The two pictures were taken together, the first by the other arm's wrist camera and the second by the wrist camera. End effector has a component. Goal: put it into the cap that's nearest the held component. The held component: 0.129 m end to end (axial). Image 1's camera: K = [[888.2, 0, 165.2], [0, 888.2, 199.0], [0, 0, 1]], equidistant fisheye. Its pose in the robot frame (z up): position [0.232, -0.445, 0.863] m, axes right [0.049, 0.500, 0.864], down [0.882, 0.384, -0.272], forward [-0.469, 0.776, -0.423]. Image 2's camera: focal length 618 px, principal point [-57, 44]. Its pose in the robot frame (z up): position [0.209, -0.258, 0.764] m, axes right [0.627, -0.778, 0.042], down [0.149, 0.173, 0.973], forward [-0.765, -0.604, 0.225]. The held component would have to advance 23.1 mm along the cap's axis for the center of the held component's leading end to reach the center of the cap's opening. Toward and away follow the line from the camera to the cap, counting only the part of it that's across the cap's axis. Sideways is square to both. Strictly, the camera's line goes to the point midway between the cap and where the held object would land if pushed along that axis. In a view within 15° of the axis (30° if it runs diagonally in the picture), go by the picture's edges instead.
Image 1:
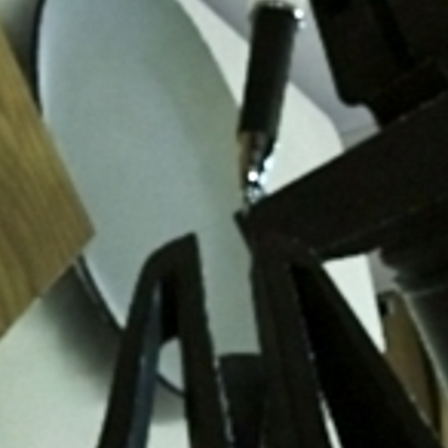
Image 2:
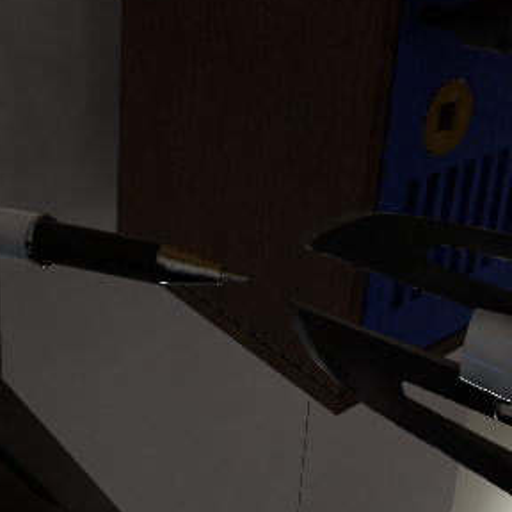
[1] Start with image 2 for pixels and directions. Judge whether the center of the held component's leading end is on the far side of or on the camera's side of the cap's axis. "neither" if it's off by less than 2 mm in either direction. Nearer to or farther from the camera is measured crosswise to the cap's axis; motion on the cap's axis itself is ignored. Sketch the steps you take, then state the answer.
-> Image 2: leading end at [250, 280], cap at [471, 342]
Image 1: leading end at [245, 216], cap at [235, 363]
Let g be the gap along the axis, d the offset away from image 2's camera, and s the offset downward in image 2
s ≈ 3.1 mm
In image 2 it looks 23.4 mm out along the axis: 0.99 g - 0.12 d = 23.4
In image 1 it looks 21.0 mm out along the axis: 0.96 g + 0.28 d - 0.04 s = 21.0
Solving: g = 23.2 mm, d = -4.0 mm
Answer: camera's side

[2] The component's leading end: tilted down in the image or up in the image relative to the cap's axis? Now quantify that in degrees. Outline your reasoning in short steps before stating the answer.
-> Leading end at [250, 280]
30 mm back along its center line: [73, 246]
If it were straight, that would be at [80, 210]
The difference has a component of 35.9 px down in the image
At about 5.77 px/mm, that's 35.9 / 5.77 = 6.2 mm
Its rear end leans asin(6.2 / 30) = 12° that way, so its leading end points up in the image
Answer: 12° up
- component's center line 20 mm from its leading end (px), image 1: [262, 102]
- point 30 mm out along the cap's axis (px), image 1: [223, 162]
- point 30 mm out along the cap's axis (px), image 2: [220, 245]
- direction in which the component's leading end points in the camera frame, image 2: [0.67, -0.08, -0.74]
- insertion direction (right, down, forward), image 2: [0.63, 0.12, -0.77]
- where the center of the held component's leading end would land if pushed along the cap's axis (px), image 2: [459, 367]
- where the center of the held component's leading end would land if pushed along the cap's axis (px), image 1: [255, 370]
